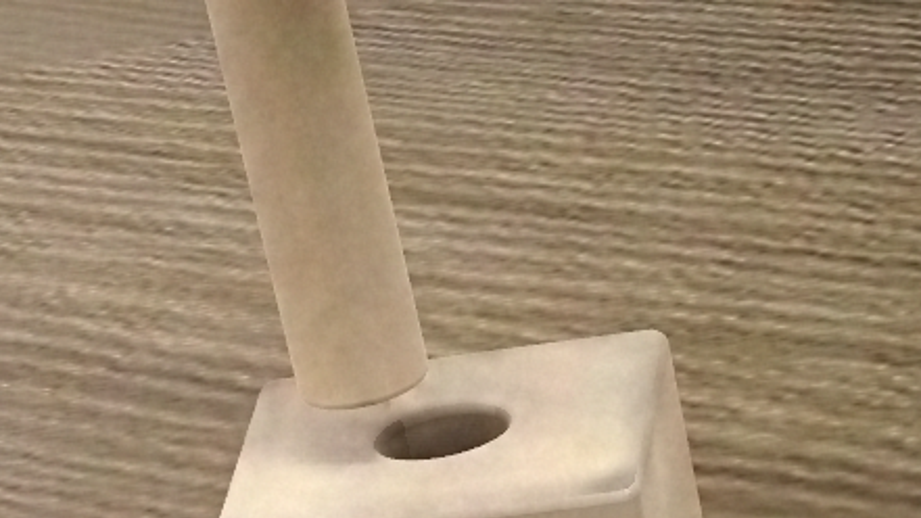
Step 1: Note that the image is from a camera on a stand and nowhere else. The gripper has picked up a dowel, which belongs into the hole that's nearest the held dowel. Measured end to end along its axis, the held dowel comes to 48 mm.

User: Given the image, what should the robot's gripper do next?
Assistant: Shift the dowel 4.6 mm right. Then guide it straight in.
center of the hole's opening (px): [441, 428]
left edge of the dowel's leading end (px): [300, 400]
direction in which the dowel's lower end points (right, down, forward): [0.23, 0.90, 0.38]
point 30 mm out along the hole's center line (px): [356, 31]
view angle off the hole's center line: 68°
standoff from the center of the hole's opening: 4.6 mm
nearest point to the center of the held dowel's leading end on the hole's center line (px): [429, 369]
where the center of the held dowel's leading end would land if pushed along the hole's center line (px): [378, 444]
